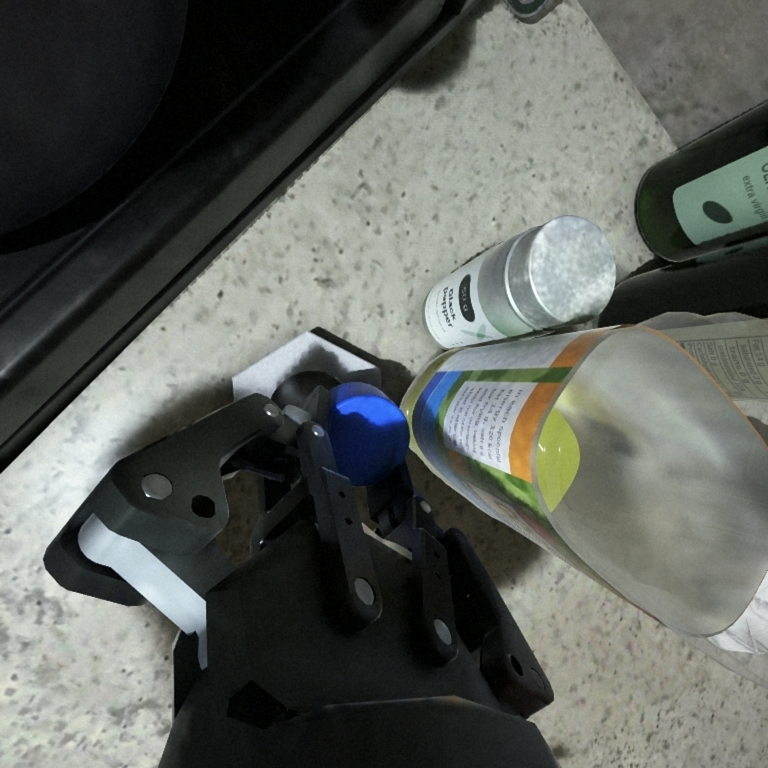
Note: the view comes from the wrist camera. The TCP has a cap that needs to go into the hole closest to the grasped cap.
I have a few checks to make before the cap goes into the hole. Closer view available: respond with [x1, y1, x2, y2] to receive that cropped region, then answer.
[180, 280, 470, 570]
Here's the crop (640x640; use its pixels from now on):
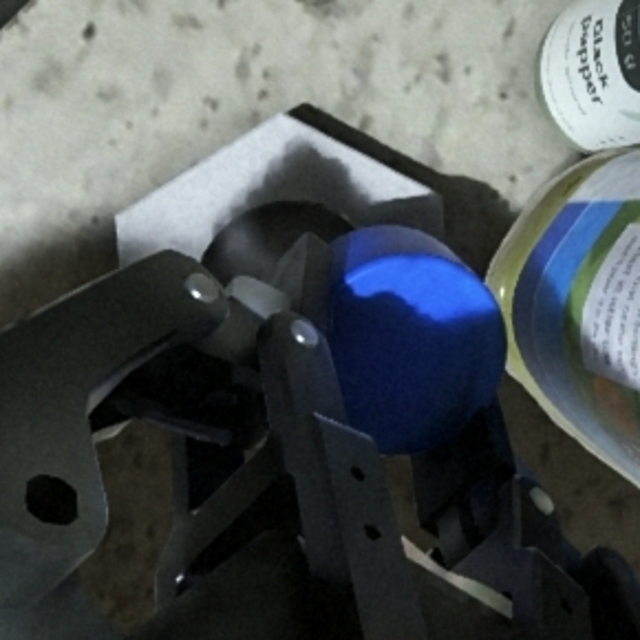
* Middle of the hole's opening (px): (294, 297)
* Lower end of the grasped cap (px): (381, 315)
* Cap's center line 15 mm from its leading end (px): (395, 339)
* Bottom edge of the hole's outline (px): (294, 394)
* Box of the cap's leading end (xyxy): [286, 224, 471, 403]
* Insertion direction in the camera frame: [-0.28, -0.02, 0.96]
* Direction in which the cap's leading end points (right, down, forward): [-0.27, -0.24, 0.93]

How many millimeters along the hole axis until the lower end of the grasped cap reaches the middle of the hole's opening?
Can't tell exactly from nearly end-on: about 15 to 36 mm. A side view would help.
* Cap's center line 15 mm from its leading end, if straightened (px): (396, 324)
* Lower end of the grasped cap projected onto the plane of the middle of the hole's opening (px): (366, 306)

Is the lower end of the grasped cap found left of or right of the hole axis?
Right

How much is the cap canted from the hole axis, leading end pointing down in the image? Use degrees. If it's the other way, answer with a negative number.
-12.3

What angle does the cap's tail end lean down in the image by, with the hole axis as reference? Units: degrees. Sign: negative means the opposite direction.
12.3

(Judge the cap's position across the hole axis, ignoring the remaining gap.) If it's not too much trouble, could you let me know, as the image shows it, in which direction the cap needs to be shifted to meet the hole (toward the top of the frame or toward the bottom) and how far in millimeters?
Toward the top of the frame, 2.7 mm

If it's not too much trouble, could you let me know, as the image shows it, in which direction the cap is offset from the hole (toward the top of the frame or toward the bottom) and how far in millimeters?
Toward the bottom of the frame, 2.7 mm
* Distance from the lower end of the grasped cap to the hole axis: 17.6 mm
